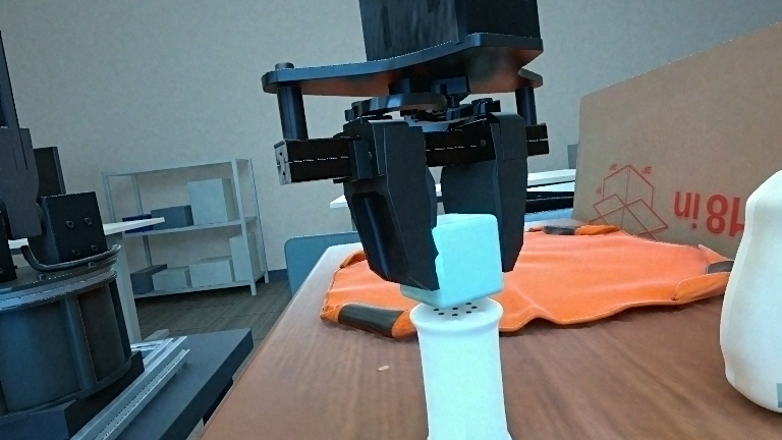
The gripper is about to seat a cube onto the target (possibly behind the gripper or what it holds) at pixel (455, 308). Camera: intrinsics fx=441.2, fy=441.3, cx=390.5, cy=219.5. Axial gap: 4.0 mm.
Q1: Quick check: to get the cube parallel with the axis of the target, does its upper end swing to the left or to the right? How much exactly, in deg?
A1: 0°

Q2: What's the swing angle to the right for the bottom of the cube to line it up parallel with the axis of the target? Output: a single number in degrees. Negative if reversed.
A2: 0

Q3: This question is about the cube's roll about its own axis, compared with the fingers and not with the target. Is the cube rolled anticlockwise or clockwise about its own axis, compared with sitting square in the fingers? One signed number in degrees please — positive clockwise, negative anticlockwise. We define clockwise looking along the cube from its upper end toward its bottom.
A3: +3

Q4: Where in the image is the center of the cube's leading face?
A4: (451, 295)

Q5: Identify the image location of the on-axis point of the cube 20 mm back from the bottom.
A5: (444, 234)

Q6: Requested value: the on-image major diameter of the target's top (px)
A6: 94 px

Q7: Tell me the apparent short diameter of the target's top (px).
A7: 30 px

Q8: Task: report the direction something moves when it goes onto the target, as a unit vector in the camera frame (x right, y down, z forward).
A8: [0.11, 0.99, 0.11]

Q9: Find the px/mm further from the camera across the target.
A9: 1.0

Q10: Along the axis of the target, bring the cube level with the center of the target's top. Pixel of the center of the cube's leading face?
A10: (452, 307)

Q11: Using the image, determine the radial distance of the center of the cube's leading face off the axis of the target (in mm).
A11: 1.9 mm

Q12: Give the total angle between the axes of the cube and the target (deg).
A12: 1°
